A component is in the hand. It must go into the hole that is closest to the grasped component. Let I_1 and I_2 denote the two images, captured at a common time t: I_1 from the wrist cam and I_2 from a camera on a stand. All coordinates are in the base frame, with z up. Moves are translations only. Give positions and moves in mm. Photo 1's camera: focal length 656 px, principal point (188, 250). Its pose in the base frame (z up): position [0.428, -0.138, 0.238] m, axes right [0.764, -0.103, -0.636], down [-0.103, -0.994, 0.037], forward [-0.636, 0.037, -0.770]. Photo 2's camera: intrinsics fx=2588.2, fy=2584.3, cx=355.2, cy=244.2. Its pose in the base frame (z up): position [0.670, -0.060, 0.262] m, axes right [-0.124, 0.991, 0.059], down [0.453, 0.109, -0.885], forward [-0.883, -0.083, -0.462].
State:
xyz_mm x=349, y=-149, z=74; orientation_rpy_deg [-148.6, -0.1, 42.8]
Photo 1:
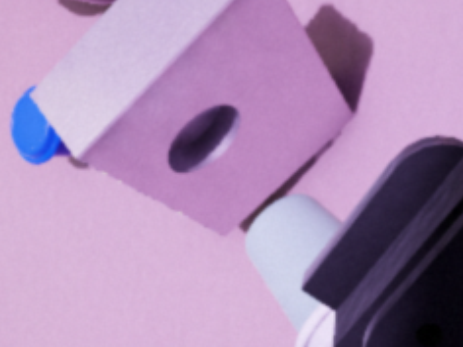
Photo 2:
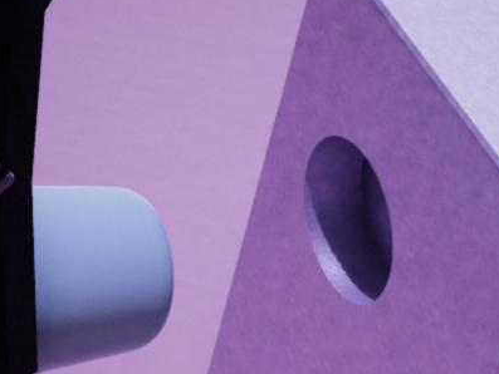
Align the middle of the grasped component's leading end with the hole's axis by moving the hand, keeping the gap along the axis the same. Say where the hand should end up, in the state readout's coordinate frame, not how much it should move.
x=349, y=-149, z=74
